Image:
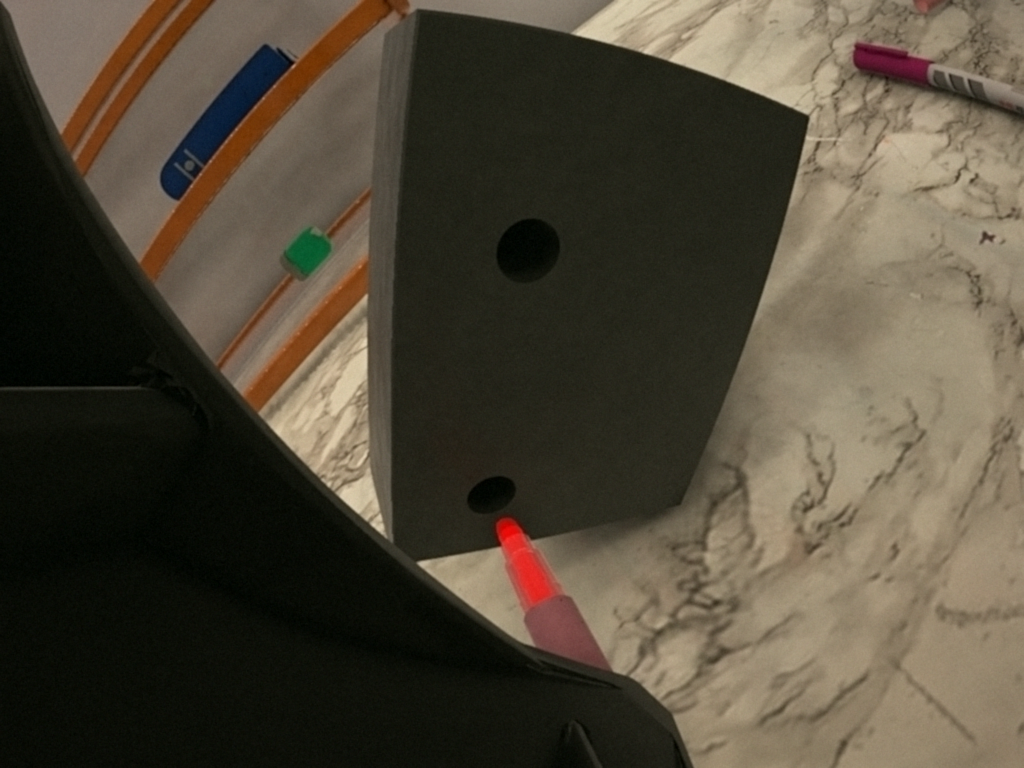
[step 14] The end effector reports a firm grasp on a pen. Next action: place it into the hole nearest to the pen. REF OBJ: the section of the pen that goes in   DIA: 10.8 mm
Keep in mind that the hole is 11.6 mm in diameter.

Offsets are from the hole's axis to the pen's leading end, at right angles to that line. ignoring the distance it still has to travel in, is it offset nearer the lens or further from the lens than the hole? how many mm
further from the lens, 6.3 mm
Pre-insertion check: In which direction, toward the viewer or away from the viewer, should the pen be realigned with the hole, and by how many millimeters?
Toward the viewer, 6.3 mm
